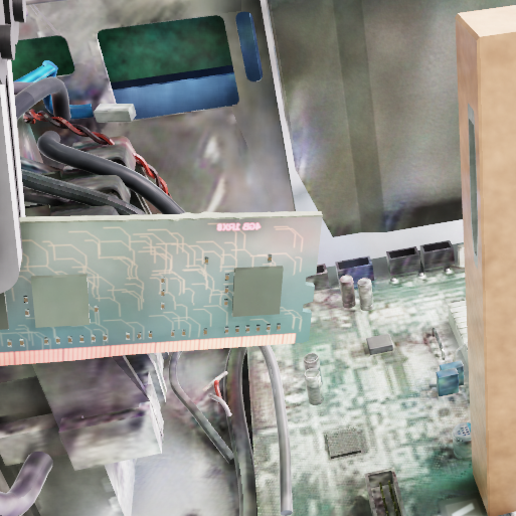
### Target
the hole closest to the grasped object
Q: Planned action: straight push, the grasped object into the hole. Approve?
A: Not yet. Swing the grasped object's tail end 7.9° down in the image and 11.9° away from the camera, pivoting on its leading end. Move the grasped object 12.4 mm up in the image and 2.5 mm away from the camera. Then guide it straight in.

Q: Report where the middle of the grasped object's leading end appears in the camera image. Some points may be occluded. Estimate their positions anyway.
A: [314, 279]

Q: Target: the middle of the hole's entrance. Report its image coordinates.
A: [473, 191]

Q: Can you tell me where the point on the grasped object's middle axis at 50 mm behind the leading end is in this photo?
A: [46, 292]

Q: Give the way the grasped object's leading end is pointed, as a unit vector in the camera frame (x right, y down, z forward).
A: [0.94, -0.03, 0.33]

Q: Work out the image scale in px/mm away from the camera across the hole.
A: 1.1

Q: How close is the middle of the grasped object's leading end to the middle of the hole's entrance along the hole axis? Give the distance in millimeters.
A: 36.3 mm

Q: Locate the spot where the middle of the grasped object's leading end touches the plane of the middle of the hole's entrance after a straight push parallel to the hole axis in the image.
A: [486, 248]

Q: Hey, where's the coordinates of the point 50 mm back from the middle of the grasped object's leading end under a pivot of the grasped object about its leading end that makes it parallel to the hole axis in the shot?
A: [60, 325]
